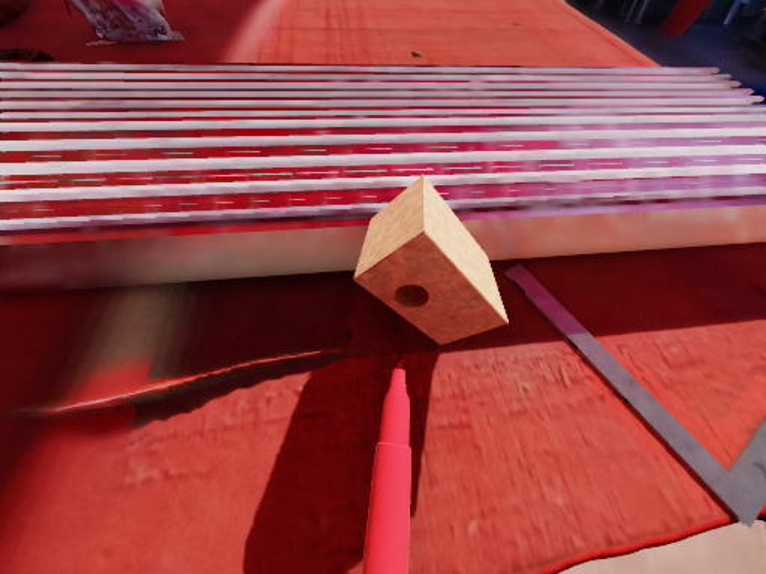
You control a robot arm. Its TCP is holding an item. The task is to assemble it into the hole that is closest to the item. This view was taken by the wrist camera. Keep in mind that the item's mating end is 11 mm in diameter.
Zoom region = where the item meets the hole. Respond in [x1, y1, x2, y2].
[260, 250, 490, 480]
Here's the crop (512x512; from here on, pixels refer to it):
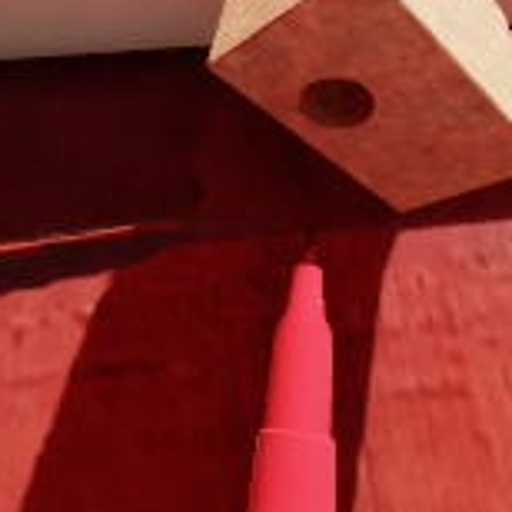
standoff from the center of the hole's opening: 22.3 mm
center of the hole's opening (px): (335, 104)
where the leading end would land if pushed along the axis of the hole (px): (317, 127)
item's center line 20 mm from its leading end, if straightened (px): (303, 344)
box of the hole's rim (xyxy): [297, 77, 374, 129]
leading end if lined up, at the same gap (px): (331, 204)
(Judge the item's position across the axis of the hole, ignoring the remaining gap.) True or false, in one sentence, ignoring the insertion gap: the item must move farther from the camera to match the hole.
False, it must not move farther from the camera.
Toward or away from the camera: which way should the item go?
Toward the camera
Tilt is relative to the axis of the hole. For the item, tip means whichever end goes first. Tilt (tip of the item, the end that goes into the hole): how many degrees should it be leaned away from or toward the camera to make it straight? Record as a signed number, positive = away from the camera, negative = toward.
5°
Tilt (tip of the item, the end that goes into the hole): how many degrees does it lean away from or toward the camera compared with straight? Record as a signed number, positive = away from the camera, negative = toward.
-5°
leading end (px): (311, 224)
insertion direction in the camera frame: [0.11, -0.72, 0.69]
